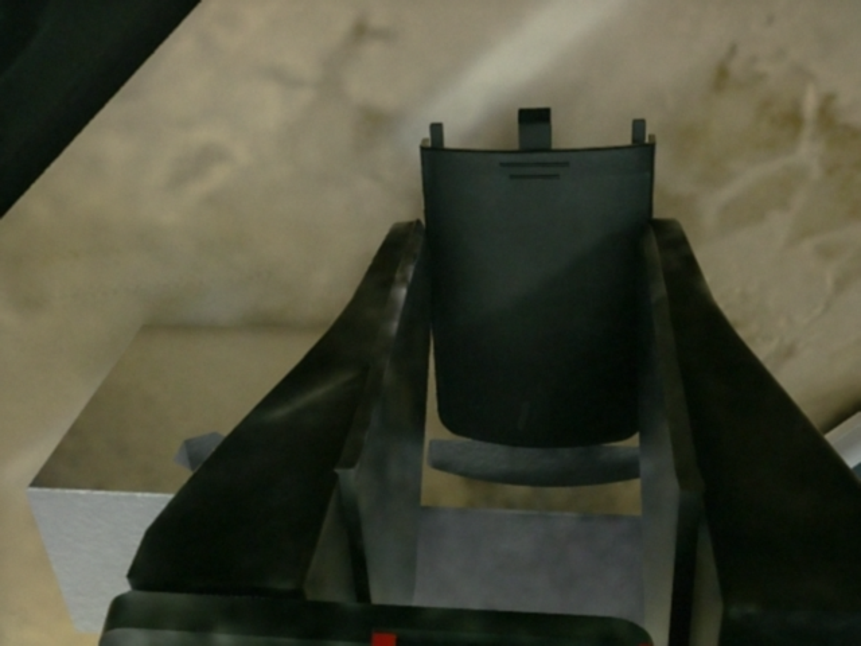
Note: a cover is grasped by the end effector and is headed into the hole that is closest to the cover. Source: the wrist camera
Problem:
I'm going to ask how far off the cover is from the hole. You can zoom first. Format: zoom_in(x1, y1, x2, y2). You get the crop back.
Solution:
zoom_in(260, 60, 780, 580)
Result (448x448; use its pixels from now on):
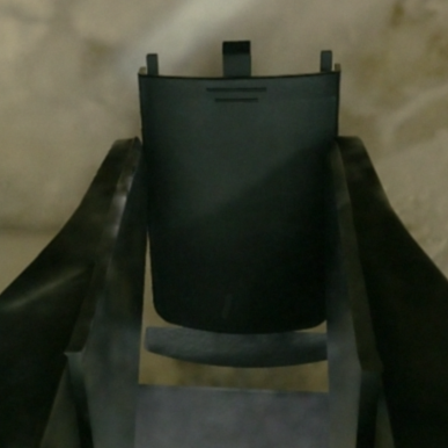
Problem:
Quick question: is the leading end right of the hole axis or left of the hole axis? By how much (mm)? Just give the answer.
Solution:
0 mm
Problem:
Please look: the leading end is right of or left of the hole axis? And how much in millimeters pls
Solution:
0 mm
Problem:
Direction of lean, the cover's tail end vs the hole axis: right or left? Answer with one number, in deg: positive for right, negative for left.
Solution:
-0.1
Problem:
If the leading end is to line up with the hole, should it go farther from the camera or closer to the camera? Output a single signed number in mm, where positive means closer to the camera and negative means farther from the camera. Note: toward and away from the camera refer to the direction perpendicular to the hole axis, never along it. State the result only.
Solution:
2
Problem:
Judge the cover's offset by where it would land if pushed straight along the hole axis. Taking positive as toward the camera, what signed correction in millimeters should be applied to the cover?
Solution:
+2 mm
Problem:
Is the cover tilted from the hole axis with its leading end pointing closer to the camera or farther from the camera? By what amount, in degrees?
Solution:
5.6 degrees closer
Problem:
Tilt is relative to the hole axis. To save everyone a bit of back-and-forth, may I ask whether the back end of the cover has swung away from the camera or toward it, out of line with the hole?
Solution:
Away
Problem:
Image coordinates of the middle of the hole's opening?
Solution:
x=239, y=348
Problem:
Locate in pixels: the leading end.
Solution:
x=241, y=327
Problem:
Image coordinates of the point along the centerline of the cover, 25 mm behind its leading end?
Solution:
x=239, y=222
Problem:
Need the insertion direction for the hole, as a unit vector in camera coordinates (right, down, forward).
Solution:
[0.07, 0.85, 0.53]
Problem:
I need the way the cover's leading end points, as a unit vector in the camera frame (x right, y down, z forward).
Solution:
[0.06, 0.90, 0.44]
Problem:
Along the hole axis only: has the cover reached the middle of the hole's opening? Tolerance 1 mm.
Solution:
no
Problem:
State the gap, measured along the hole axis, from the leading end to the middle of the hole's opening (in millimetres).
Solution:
5
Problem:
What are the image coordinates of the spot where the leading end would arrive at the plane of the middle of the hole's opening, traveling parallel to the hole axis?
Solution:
x=241, y=343
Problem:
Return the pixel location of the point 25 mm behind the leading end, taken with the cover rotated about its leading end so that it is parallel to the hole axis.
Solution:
x=240, y=228
